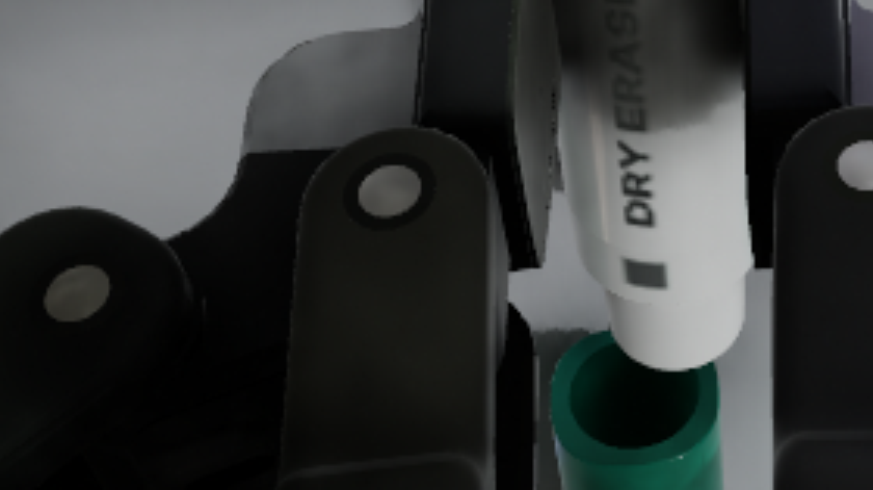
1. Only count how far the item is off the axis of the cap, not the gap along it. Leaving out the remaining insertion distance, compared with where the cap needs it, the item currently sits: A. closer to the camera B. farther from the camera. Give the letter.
A
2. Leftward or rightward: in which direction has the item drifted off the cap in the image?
Rightward
